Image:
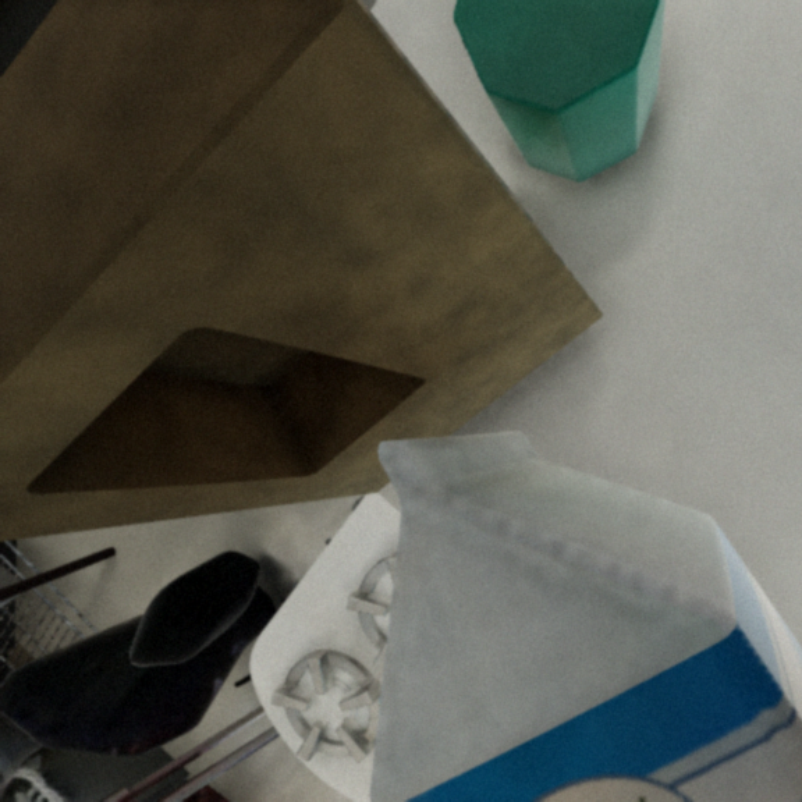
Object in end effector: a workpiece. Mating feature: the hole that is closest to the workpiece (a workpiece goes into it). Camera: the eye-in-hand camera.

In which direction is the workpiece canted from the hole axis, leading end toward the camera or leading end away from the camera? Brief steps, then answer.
Leading end at (467, 435)
30 mm back along its center line: (590, 640)
If it were straight, that would be at (593, 642)
The difference has a component of 4.5 px away from the camera
At about 1.96 px/mm, that's 4.5 / 1.96 = 2.3 mm
Its rear end leans asin(2.3 / 30) = 4° that way, so its leading end points toward the camera
Final answer: toward
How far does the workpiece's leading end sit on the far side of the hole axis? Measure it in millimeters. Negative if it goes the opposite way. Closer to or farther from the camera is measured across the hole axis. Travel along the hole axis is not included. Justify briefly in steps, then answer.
Leading end at (467, 435), hole at (271, 424)
Gap along the axis ≈ 17.7 mm
Pushed straight in, it lands at (405, 335)
Its miss has a component of 25.0 px toward the camera
Scale that way ≈ 3.37 px/mm
Offset = 25.0 / 3.37 = 7.4 mm
Final answer: -7.4
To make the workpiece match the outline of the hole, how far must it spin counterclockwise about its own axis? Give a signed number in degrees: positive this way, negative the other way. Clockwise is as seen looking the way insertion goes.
-1
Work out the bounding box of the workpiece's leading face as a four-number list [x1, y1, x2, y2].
[374, 428, 519, 445]
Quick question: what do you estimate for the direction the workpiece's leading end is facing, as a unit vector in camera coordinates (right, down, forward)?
[-0.53, -0.83, 0.19]
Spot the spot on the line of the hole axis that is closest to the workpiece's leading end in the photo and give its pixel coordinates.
(323, 531)
